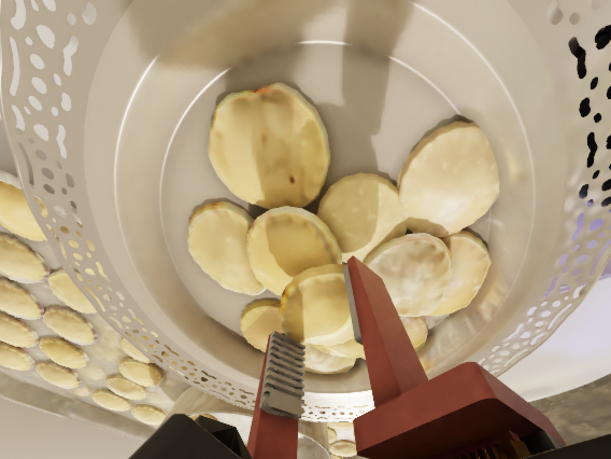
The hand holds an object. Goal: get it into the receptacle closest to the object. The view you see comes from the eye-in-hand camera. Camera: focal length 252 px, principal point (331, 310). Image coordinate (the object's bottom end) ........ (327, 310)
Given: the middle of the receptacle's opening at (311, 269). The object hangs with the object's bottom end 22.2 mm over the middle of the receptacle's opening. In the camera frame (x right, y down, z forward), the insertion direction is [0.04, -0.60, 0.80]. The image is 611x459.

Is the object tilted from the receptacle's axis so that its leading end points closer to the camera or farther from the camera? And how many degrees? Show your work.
Leading end at (327, 310)
10 mm back along its center line: (328, 324)
If it were straight, that would be at (326, 323)
The difference has a component of 1.4 px farther from the camera
At about 1.58 px/mm, that's 1.4 / 1.58 = 0.9 mm
Its tail end leans asin(0.9 / 10) = 5° that way, so its leading end points closer to the camera
Answer: 5° closer

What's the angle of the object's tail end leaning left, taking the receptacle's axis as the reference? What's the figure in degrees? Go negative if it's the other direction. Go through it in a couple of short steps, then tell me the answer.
Leading end at (327, 310)
10 mm back along its center line: (328, 324)
If it were straight, that would be at (326, 323)
The difference has a component of 2.6 px right
At about 2.07 px/mm, that's 2.6 / 2.07 = 1.3 mm
Its tail end leans asin(1.3 / 10) = 7° that way, so its leading end points left
Answer: -7

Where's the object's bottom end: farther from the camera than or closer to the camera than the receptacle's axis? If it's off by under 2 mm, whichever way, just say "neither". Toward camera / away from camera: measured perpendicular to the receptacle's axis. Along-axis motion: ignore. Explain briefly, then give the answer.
Leading end at (327, 310), receptacle at (311, 269)
Gap along the axis ≈ 22.2 mm
Pushed straight in, it lands at (329, 287)
Its miss has a component of 15.2 px farther from the camera
Scale that way ≈ 1.53 px/mm
Offset = 15.2 / 1.53 = 9.9 mm
Answer: farther

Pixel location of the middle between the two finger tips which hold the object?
(320, 311)
